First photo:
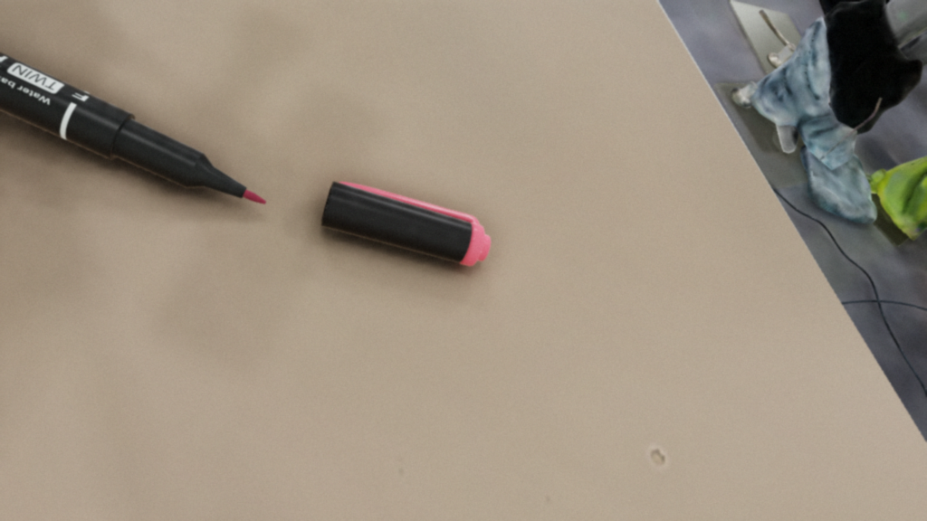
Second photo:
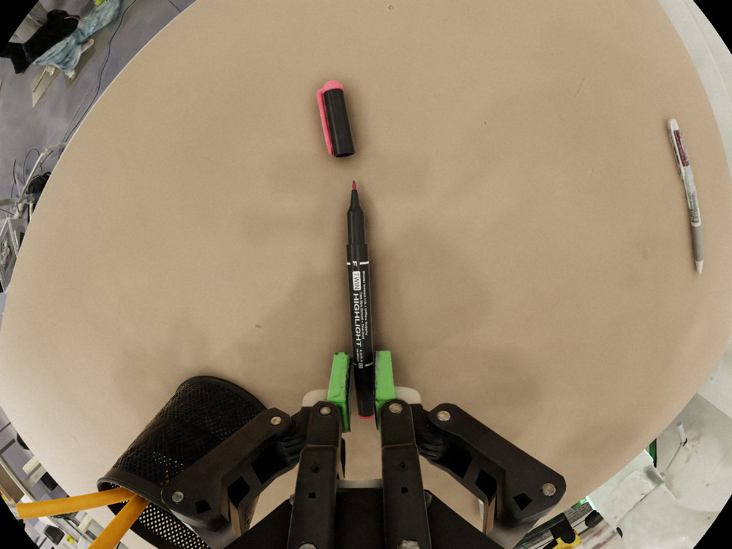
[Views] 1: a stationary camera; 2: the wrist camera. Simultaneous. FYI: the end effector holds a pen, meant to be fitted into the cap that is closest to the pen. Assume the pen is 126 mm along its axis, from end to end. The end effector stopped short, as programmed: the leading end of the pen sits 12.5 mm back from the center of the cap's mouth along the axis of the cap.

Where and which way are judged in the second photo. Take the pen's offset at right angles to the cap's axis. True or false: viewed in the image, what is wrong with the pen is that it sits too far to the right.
True
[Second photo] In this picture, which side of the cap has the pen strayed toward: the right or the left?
It has strayed toward the right.
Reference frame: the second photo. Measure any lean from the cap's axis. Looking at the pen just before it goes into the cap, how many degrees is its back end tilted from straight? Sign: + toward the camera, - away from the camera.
+6.1°
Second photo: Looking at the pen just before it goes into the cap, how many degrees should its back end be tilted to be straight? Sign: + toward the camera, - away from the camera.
-6.1°
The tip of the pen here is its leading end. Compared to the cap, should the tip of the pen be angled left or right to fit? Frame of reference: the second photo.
Left.
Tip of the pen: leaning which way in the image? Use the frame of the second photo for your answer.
Right
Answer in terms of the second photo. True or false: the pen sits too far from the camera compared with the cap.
True
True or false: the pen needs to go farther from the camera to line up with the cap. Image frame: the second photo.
False
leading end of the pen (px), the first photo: (266, 203)
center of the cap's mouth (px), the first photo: (326, 203)
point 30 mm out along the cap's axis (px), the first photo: (186, 163)
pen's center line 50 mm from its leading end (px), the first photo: (26, 92)
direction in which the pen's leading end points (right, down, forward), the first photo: [0.87, 0.41, 0.28]
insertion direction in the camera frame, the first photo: [0.93, 0.26, 0.27]
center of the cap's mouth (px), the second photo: (344, 154)
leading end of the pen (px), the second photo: (353, 180)
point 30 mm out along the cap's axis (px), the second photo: (355, 216)
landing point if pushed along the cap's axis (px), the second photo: (349, 155)
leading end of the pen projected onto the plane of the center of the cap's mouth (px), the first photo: (322, 218)
